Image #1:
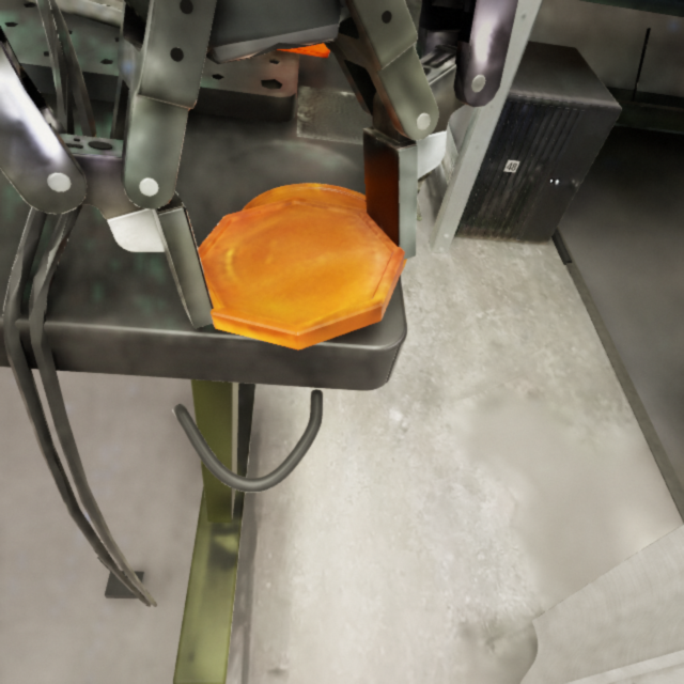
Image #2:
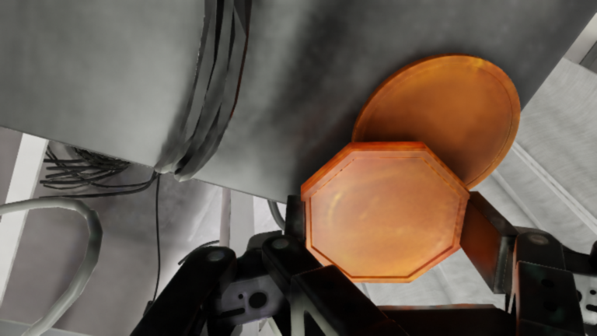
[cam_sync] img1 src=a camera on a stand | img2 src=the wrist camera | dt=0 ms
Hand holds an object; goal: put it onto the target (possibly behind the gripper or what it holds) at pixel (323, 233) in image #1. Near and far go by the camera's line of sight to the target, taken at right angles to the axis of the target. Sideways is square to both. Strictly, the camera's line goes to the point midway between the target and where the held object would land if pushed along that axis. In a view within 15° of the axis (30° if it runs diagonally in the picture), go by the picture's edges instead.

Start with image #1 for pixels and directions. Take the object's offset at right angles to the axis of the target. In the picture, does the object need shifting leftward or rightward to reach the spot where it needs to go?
It needs shifting rightward.

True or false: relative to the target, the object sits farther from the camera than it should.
False

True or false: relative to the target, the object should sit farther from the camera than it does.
True

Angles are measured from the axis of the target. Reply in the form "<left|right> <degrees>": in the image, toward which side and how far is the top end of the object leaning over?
left 9

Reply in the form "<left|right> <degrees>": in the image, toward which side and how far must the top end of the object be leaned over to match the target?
right 9
